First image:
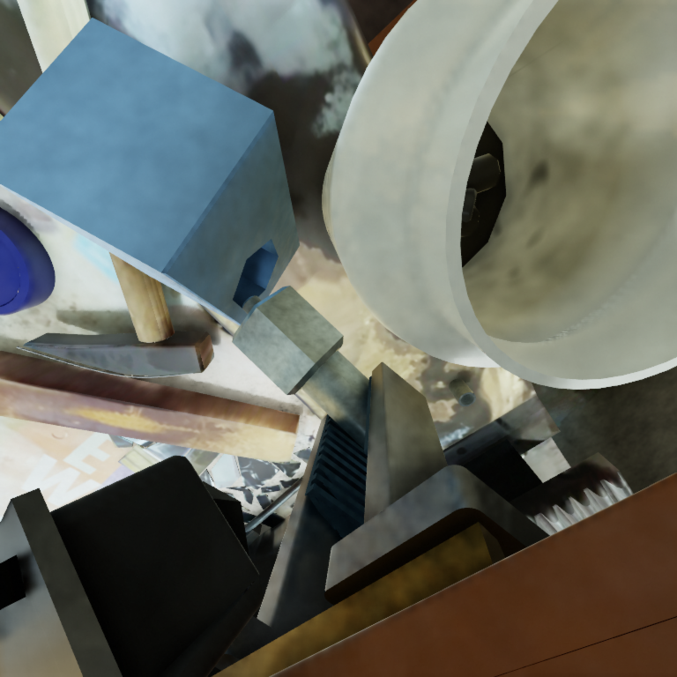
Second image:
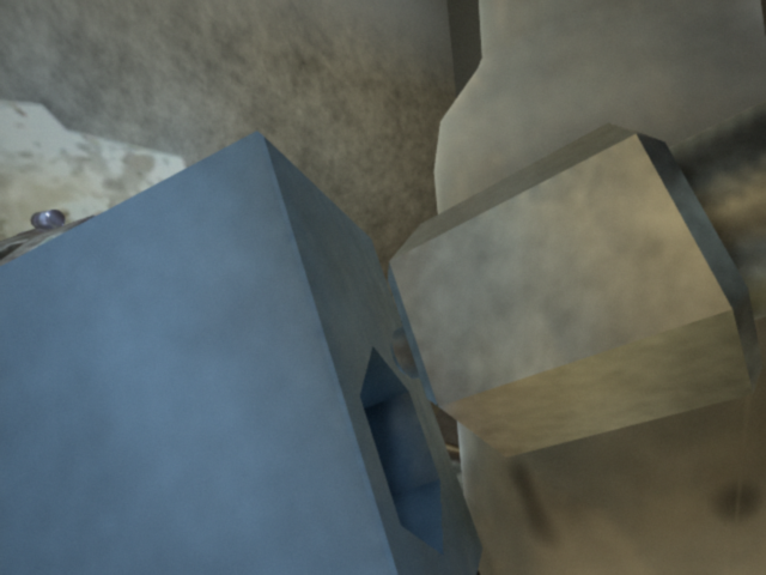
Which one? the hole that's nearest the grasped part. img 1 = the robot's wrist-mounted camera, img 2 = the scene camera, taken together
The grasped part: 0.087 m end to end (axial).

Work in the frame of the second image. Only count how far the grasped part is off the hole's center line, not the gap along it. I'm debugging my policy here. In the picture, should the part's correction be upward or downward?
Downward
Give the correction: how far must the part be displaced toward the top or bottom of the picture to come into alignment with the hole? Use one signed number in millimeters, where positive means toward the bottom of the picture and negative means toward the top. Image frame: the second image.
+13.2 mm
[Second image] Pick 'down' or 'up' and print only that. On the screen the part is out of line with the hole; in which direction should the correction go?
down
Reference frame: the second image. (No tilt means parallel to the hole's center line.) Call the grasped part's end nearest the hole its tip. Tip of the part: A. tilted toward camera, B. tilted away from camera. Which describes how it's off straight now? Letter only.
B
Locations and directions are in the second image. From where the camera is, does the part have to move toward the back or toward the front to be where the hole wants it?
back
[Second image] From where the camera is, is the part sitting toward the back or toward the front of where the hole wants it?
front
